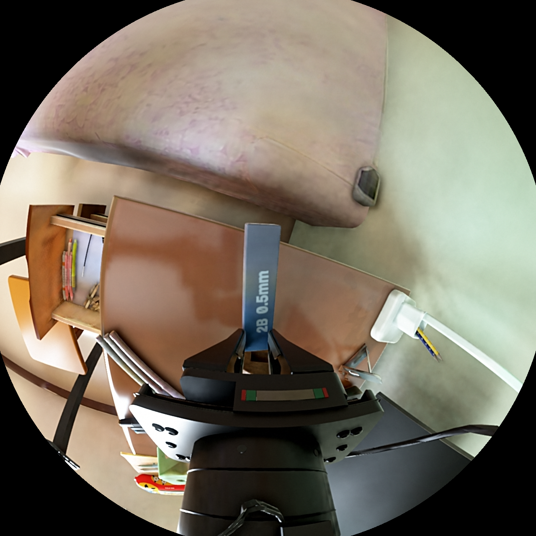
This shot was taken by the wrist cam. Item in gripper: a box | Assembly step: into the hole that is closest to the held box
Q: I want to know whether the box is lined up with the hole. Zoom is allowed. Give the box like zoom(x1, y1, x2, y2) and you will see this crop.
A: zoom(180, 260, 330, 410)
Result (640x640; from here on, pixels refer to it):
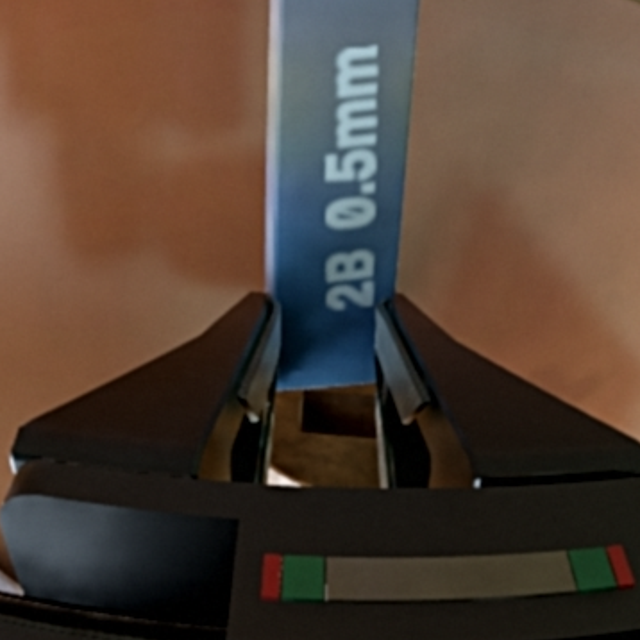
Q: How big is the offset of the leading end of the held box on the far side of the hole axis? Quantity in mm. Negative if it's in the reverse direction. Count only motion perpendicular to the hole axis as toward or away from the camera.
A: -4.3
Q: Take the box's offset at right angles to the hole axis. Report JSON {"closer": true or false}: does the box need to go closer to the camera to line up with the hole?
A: {"closer": false}
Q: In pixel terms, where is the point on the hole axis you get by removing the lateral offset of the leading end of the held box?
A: (358, 356)
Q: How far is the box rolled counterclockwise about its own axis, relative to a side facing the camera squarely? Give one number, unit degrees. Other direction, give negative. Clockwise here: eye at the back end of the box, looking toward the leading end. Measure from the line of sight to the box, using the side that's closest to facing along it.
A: +11
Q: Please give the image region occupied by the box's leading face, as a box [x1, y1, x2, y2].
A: [265, 342, 388, 392]
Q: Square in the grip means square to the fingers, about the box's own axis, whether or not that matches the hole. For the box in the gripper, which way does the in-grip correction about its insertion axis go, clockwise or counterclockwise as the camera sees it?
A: clockwise
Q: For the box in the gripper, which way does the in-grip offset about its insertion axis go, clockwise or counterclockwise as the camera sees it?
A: counterclockwise
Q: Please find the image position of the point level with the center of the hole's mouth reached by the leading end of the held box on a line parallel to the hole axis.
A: (321, 424)
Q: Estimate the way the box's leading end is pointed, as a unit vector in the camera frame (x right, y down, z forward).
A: [-0.06, 0.96, 0.27]
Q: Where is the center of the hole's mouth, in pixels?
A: (353, 414)
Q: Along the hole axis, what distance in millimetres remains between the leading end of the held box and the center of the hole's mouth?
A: 16.4 mm
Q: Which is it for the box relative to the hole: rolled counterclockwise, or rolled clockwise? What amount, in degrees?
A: Counterclockwise, 15°
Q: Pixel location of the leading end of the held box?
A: (325, 366)
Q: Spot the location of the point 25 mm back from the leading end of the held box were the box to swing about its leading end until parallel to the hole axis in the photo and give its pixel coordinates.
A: (331, 263)
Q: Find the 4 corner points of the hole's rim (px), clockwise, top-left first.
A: (303, 389), (408, 397), (408, 440), (296, 431)
